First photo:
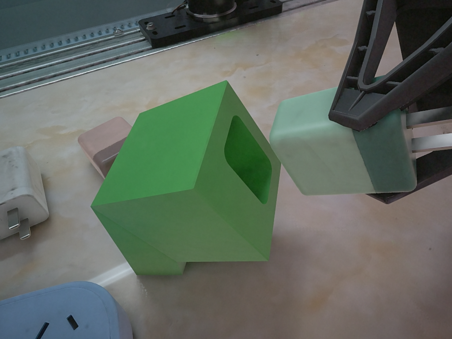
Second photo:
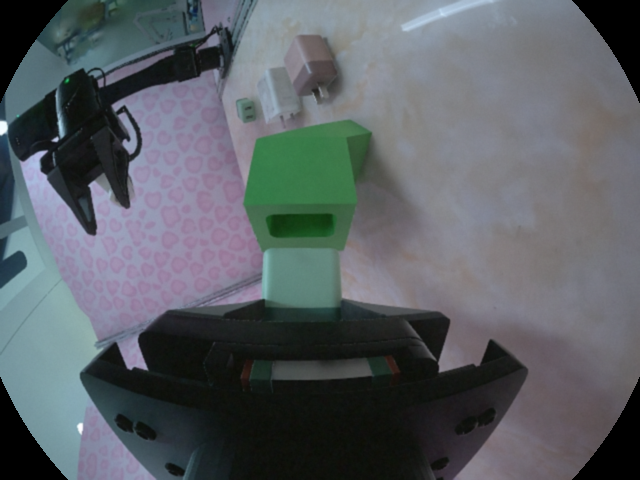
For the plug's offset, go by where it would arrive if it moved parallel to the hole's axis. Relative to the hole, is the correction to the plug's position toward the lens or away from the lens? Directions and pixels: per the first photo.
Toward the lens

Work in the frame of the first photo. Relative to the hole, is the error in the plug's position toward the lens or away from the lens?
Away from the lens

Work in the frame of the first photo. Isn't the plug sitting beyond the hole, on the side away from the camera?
Yes

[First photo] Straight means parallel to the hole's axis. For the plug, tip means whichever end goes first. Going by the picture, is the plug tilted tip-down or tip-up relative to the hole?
tip-up

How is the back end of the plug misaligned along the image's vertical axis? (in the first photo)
Tilted down

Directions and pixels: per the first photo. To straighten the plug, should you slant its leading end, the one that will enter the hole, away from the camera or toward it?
toward

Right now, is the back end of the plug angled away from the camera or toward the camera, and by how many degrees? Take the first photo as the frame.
Toward the camera, 5 degrees

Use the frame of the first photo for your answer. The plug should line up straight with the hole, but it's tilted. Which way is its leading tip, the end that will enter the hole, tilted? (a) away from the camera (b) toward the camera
a

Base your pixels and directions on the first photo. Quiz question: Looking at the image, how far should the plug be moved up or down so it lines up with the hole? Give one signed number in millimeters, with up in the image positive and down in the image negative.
-1 mm

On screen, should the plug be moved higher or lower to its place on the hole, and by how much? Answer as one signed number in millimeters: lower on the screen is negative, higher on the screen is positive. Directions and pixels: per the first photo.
-1 mm

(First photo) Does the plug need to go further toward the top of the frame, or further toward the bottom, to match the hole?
Further toward the bottom

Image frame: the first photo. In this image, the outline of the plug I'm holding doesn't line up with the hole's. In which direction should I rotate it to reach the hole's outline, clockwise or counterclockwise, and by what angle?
Counterclockwise, 2°.

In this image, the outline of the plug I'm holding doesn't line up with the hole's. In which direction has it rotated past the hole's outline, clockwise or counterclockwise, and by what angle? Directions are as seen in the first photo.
Clockwise, 2°.

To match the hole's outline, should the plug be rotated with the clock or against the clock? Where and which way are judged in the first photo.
against
